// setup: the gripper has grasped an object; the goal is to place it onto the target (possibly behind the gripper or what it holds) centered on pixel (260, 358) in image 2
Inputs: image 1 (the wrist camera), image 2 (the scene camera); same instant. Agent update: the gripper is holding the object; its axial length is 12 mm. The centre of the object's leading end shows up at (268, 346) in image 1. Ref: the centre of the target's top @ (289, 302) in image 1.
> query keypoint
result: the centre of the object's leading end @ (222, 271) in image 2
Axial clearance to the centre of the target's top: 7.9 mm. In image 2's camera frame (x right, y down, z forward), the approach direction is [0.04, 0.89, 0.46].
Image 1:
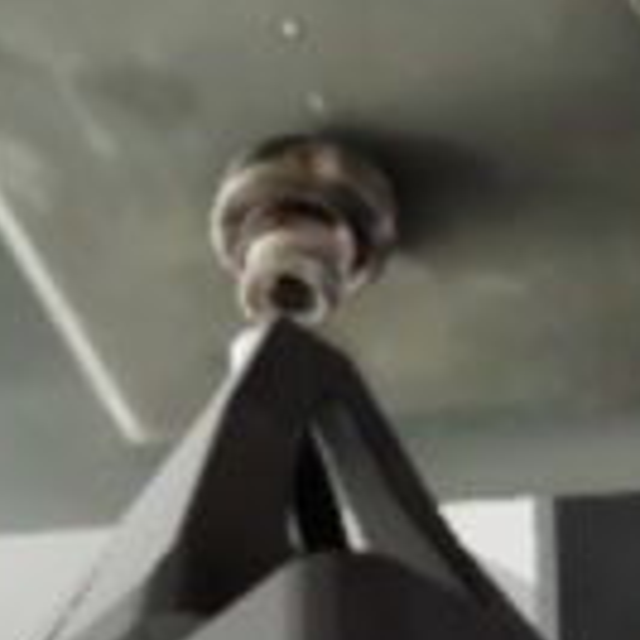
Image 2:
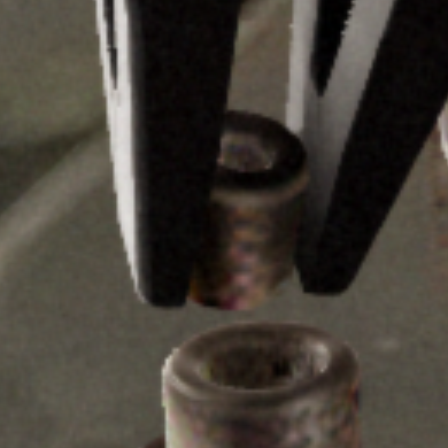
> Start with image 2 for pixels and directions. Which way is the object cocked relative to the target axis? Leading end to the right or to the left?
left
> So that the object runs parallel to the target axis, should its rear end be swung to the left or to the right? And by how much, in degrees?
left, 10°
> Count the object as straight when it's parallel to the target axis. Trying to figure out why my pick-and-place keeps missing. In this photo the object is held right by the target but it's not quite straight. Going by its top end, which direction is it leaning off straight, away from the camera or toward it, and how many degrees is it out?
Toward the camera, 14°
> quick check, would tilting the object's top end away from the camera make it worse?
no
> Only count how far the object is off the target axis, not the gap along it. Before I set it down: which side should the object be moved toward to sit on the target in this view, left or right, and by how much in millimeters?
Right, 2.7 millimeters
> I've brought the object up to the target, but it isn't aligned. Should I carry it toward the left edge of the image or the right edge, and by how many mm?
The right edge, 2.7 mm
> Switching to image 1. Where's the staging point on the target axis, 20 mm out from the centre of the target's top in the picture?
(267, 398)
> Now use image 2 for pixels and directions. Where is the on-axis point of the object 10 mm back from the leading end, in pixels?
(238, 172)
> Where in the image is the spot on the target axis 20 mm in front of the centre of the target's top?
(249, 129)
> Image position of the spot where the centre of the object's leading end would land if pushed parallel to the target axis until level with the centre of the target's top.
(227, 360)
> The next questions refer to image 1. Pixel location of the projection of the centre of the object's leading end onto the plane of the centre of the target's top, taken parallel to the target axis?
(276, 309)
